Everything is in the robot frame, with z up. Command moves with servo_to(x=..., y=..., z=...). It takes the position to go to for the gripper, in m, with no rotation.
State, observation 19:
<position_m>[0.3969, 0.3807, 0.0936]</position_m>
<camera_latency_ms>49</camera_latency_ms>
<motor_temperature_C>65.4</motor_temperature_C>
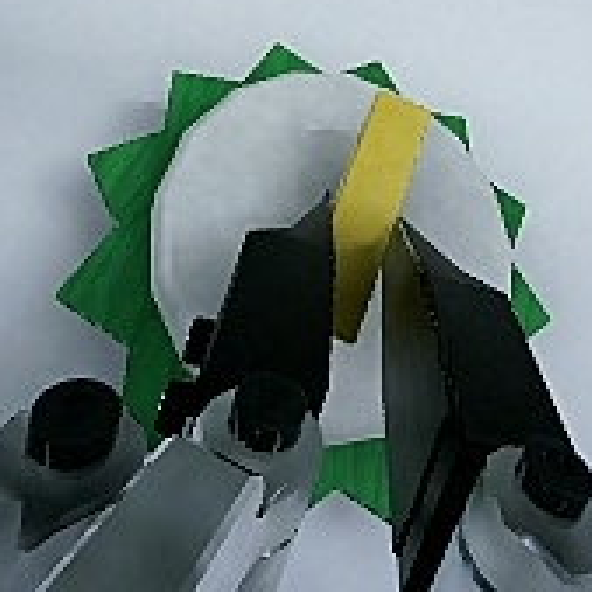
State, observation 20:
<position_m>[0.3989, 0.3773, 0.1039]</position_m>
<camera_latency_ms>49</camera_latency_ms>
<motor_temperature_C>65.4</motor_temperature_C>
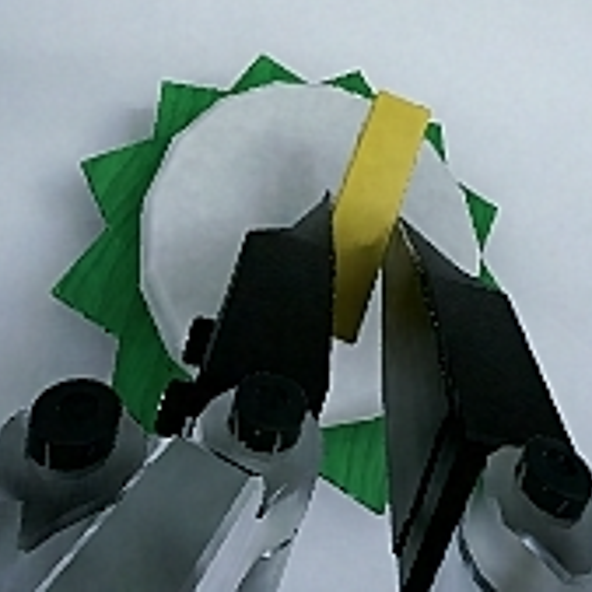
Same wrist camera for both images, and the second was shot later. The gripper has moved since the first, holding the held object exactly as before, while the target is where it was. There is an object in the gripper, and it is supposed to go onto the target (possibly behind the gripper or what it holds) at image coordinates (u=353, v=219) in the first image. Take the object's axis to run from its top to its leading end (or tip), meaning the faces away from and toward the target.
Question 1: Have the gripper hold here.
servo_to(x=0.3989, y=0.3773, z=0.1039)
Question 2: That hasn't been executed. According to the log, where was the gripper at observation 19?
[0.3969, 0.3807, 0.0936]
